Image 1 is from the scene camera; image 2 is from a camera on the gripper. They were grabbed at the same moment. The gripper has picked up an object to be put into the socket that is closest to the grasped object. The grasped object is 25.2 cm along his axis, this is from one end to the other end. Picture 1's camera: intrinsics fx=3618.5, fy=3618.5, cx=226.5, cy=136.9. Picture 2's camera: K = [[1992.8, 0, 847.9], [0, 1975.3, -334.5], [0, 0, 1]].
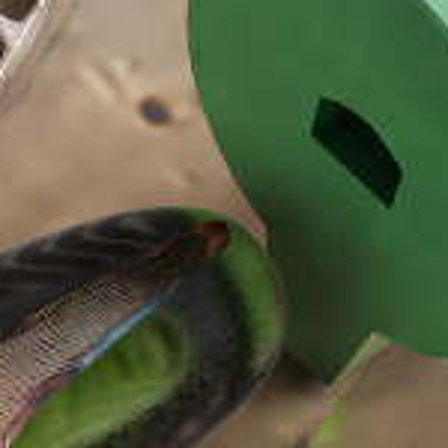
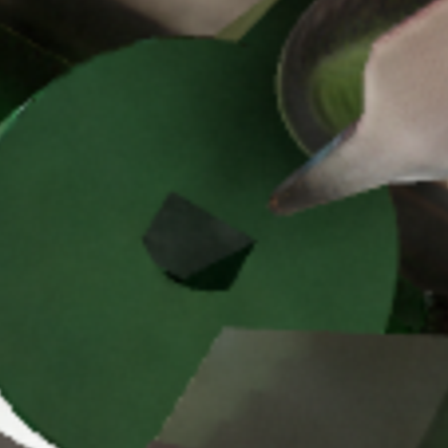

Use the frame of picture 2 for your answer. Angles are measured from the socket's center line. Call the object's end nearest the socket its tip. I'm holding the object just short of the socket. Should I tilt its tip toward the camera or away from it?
Away from the camera.

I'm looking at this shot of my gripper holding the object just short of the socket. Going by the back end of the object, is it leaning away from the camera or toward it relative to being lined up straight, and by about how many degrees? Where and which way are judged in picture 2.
Away from the camera, 2°

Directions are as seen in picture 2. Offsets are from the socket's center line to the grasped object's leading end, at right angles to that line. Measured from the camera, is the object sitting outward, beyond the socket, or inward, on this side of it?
Outward

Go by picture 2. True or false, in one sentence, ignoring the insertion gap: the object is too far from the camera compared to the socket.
True, it is too far from the camera.
